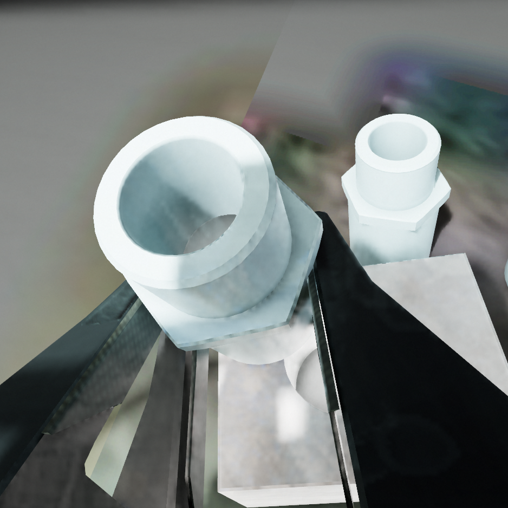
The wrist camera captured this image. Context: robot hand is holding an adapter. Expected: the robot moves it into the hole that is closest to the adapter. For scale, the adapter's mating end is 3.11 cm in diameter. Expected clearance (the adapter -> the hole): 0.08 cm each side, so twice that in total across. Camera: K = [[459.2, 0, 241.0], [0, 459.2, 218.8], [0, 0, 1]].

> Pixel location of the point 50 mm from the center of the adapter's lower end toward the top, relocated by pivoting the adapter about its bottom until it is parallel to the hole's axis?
[204, 161]
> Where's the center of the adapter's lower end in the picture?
[258, 299]
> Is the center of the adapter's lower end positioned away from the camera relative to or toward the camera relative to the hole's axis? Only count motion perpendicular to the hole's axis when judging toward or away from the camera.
Away
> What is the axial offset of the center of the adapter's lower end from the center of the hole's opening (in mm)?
26 mm
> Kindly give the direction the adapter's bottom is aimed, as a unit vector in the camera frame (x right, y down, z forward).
[0.20, 0.39, 0.90]
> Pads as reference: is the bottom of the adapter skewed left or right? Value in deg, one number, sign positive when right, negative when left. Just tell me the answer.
-1.1
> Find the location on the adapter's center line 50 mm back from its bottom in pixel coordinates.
[202, 224]
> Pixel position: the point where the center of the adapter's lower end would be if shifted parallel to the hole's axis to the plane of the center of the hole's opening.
[274, 340]
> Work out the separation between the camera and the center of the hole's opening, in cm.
13.7 cm
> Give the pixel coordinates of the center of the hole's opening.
[341, 354]
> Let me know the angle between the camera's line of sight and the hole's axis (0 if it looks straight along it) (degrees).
20.4 degrees
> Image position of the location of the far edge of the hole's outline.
[326, 302]
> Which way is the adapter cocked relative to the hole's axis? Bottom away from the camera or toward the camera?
Away
